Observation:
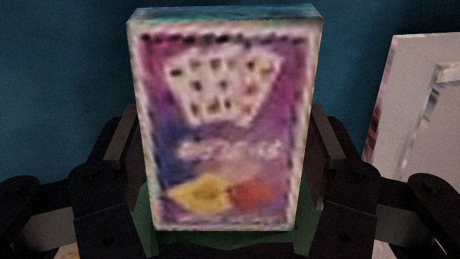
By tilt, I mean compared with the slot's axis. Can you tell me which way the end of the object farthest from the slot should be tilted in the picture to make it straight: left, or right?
Left
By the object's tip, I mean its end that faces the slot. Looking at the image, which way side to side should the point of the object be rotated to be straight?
Right
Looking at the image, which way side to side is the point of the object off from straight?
Left
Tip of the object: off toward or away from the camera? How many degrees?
Toward, 3°
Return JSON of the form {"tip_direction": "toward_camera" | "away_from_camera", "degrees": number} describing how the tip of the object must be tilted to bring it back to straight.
{"tip_direction": "away_from_camera", "degrees": 3}
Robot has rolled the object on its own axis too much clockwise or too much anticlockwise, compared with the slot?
clockwise
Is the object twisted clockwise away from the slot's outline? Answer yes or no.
Yes
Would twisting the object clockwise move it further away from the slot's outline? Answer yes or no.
Yes
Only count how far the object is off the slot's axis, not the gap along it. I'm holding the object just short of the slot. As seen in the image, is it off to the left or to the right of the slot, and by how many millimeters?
To the right, 1.8 mm
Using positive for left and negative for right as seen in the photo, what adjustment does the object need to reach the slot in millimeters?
+1.8 mm
